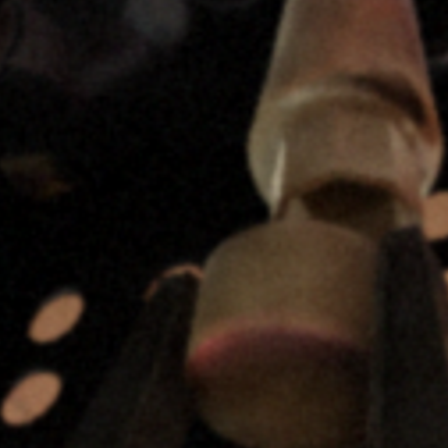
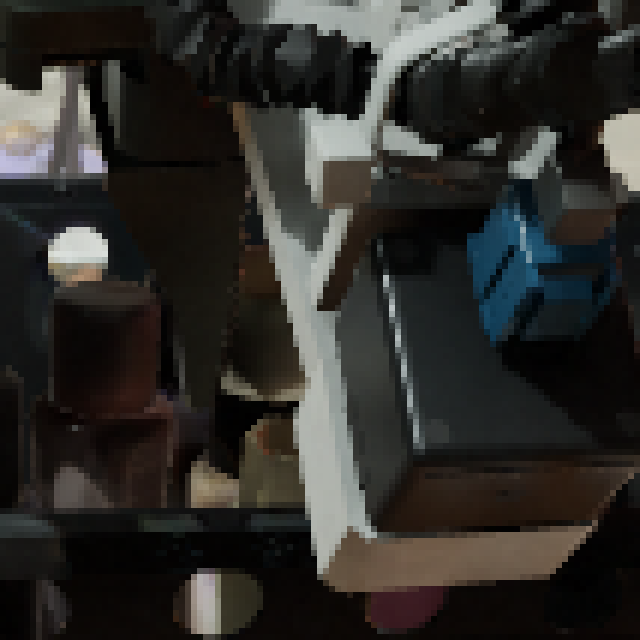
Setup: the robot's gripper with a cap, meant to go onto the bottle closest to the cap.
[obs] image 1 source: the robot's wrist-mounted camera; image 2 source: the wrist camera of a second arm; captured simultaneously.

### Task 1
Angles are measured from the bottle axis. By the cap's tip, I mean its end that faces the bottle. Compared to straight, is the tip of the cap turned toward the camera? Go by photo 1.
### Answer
Yes

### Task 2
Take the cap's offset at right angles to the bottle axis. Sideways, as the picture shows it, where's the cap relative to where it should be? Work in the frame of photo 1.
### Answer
Too far left

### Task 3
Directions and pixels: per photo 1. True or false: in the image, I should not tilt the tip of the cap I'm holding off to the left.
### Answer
False

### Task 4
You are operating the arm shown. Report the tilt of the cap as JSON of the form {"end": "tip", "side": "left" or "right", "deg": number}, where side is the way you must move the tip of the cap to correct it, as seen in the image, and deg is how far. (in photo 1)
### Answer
{"end": "tip", "side": "left", "deg": 4}
